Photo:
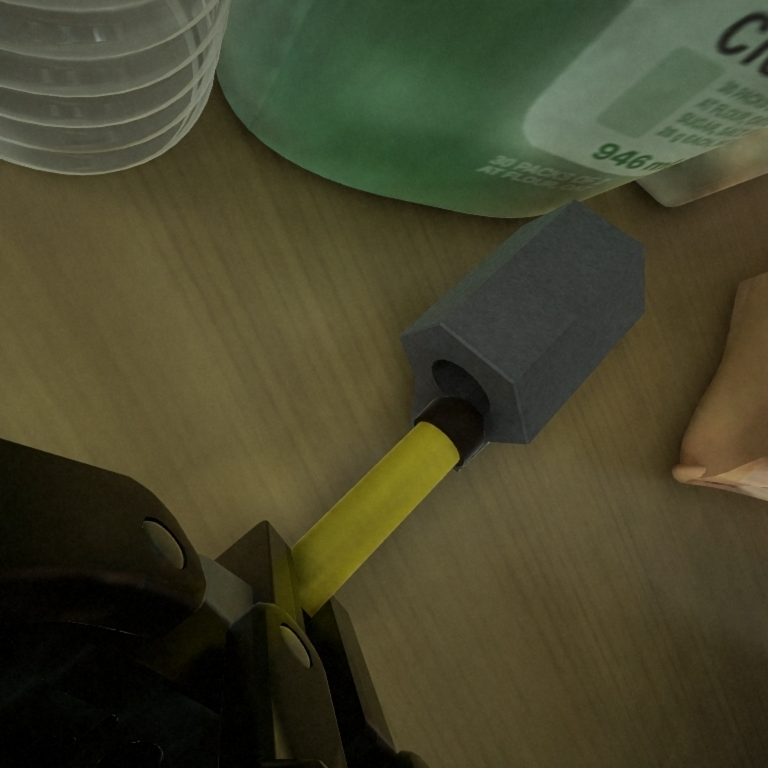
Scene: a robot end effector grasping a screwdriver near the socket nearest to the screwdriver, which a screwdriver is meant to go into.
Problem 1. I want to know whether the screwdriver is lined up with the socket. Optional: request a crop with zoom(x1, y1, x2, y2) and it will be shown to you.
zoom(280, 330, 550, 600)
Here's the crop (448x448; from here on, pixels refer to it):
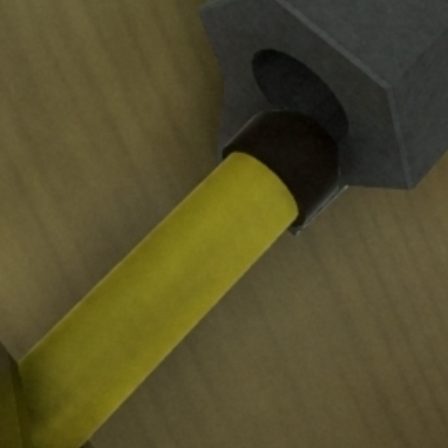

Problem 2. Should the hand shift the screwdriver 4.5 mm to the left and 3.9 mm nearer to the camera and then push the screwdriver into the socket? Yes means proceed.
Yes. It's already straight, so go ahead.

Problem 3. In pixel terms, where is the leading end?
[309, 138]

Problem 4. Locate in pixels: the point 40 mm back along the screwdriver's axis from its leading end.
[81, 371]

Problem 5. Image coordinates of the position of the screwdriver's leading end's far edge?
[294, 152]

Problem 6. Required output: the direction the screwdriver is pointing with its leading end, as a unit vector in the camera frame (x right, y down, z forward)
[0.69, -0.62, 0.37]

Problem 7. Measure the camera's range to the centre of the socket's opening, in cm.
11.2 cm

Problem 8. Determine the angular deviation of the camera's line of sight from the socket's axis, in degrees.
64 deg

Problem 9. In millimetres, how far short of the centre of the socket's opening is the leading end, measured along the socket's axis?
1.3 mm

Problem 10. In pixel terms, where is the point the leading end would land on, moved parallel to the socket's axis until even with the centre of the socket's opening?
[315, 132]

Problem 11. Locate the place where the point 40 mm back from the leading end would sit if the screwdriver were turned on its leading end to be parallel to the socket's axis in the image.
[82, 373]

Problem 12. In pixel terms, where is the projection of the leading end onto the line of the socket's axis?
[292, 104]
